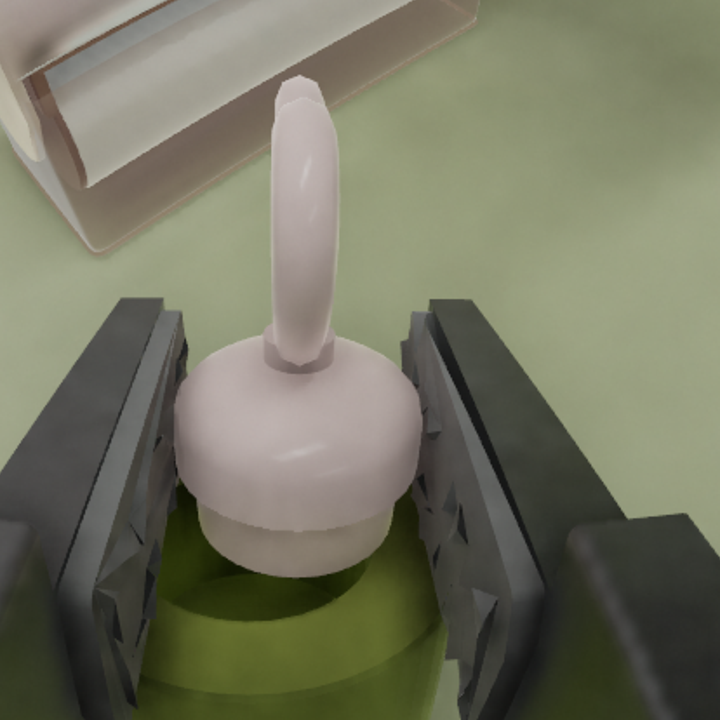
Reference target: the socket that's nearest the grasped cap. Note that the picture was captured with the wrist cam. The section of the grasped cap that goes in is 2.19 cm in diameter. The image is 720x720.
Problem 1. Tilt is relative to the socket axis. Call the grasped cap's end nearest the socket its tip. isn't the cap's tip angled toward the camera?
no
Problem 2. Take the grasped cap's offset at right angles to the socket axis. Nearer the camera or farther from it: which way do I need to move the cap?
Nearer the camera.
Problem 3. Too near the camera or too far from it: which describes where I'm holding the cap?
Too far from it.
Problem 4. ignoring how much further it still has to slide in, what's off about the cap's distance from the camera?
it's too far
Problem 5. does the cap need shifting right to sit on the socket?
no
